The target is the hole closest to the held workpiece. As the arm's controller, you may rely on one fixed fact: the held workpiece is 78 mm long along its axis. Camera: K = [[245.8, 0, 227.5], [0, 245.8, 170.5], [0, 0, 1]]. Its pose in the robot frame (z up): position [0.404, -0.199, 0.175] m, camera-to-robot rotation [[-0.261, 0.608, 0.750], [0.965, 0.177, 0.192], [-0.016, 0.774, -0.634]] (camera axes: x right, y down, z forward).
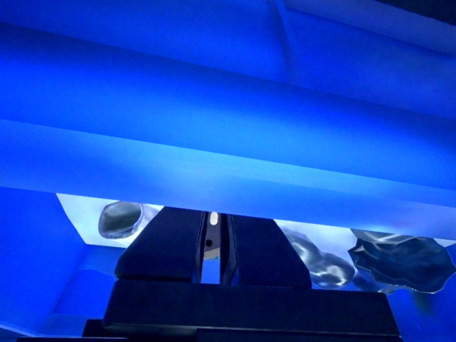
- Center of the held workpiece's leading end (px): (213, 223)
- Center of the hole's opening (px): (209, 243)
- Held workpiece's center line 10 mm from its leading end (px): (214, 215)
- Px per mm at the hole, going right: 1.3
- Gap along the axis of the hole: 27.6 mm
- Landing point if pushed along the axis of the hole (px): (207, 240)
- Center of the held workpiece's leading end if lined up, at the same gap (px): (214, 226)
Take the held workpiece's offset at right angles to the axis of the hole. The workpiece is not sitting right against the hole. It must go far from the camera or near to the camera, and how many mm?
Near to the camera, by 1.5 mm.
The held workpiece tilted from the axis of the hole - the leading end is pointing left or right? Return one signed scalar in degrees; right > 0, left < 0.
7
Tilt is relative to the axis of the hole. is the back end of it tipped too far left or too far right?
left
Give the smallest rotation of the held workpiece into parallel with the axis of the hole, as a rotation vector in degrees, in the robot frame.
[0, 2, -6]
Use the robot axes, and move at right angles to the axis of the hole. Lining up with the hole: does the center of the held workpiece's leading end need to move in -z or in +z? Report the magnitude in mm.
1.8 mm +z
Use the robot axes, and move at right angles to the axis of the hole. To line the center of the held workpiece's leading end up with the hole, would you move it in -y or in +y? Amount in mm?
1.0 mm +y
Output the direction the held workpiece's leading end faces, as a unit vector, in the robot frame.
[0.98, 0.18, 0.04]
